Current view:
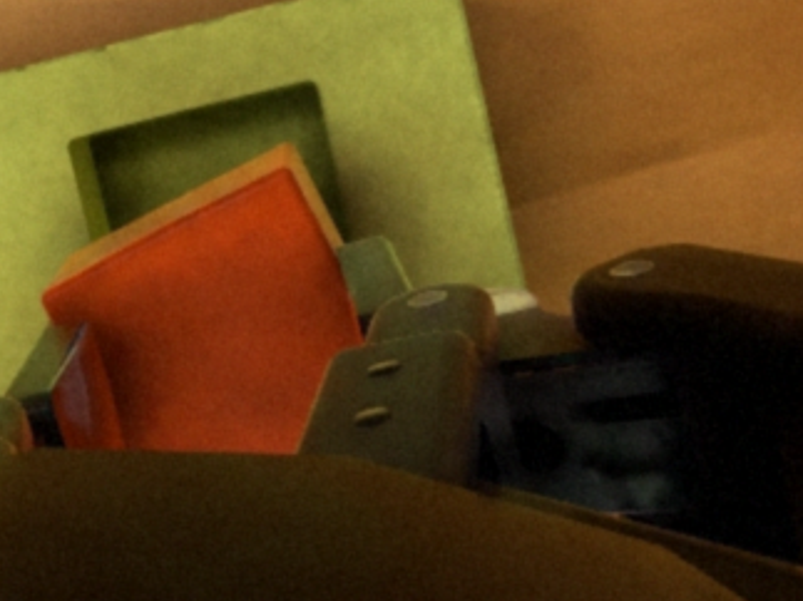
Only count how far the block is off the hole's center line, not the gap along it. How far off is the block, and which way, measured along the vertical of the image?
10.8 mm toward the bottom

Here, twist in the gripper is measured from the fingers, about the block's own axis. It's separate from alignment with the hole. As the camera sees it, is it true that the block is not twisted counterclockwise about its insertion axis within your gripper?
No

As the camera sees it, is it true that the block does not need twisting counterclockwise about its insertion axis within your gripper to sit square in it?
Yes

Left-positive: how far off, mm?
-2.5 mm

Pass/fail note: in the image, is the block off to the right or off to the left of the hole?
Off to the right

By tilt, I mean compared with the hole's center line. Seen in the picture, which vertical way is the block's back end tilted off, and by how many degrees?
Down, 2°

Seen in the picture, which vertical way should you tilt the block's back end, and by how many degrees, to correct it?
Up, 2°

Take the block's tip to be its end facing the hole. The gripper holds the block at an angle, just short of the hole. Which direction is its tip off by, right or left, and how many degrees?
Left, 2 degrees

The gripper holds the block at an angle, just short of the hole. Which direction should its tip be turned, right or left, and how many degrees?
Right, 2 degrees

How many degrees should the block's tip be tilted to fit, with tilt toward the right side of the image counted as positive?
2°

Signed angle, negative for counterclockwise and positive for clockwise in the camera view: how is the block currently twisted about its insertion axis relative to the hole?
-14°

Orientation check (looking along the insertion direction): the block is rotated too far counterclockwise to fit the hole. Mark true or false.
True

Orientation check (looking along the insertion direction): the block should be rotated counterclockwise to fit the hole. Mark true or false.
False
